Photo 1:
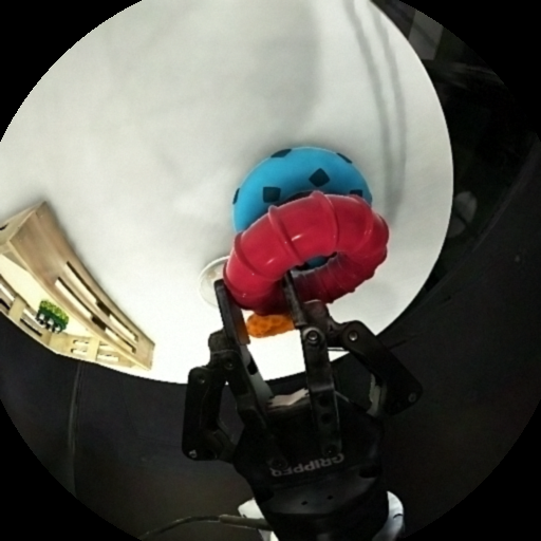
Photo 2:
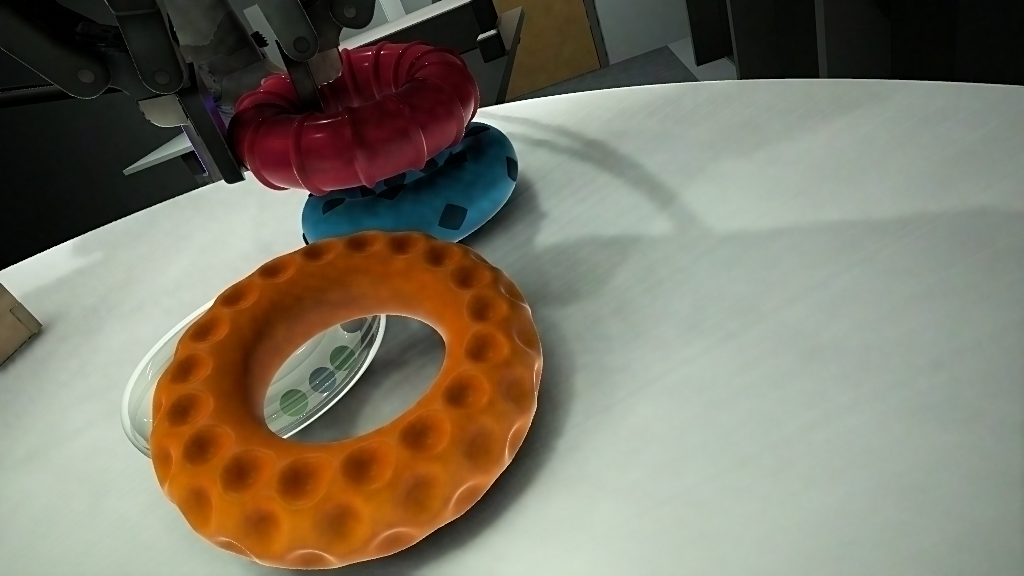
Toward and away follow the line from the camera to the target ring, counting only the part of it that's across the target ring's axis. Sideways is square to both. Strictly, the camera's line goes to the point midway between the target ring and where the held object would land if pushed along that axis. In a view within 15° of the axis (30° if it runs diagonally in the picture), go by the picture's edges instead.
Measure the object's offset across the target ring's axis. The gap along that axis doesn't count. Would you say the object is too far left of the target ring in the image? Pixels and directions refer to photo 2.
Yes
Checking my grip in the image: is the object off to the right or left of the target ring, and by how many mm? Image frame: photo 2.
Left, 7.9 mm
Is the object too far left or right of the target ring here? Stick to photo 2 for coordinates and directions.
left
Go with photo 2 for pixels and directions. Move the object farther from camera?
Yes
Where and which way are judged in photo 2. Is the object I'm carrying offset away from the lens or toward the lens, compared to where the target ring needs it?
It's offset toward the lens.
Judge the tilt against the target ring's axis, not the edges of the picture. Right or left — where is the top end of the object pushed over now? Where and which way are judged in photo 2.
It is pushed over to the right.
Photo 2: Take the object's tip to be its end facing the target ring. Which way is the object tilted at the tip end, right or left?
Left
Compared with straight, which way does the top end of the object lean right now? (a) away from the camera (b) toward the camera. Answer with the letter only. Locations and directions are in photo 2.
b
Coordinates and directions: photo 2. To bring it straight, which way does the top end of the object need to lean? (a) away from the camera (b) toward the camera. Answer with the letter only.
a
